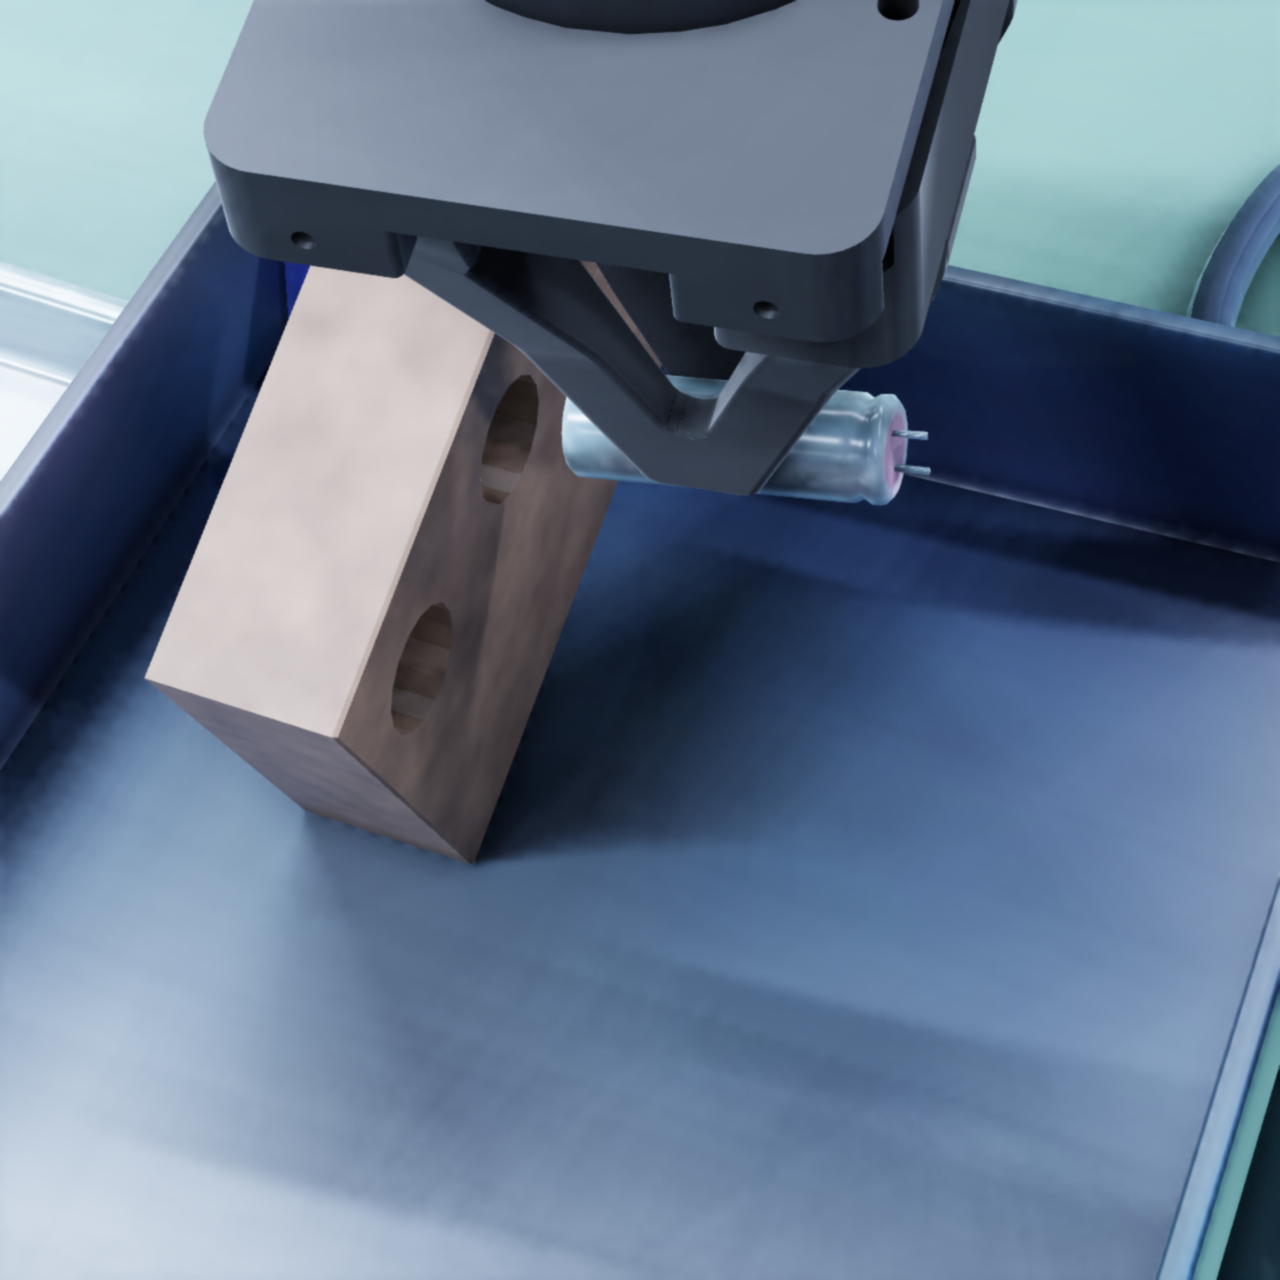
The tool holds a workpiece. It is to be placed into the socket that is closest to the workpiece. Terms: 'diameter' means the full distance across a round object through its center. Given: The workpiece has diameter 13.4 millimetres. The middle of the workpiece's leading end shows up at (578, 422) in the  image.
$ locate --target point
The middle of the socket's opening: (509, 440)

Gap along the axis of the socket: 10.4 mm
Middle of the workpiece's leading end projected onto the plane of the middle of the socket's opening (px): (502, 400)

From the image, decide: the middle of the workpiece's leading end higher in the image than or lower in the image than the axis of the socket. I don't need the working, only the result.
Higher

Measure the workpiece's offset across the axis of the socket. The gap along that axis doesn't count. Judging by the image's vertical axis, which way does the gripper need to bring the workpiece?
Down
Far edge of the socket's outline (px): (532, 446)
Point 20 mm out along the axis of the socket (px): (654, 481)
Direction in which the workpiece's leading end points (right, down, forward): [-0.95, -0.10, 0.30]
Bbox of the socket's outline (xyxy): [480, 375, 538, 505]
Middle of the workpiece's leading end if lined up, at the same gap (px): (585, 461)
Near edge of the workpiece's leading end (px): (560, 416)

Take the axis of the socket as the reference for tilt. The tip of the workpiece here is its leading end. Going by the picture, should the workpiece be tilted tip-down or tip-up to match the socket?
tip-up

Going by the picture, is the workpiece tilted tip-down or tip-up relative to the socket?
tip-down
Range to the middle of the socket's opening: 45.5 cm

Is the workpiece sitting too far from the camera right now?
No

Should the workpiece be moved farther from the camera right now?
Yes
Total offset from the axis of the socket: 8.1 mm
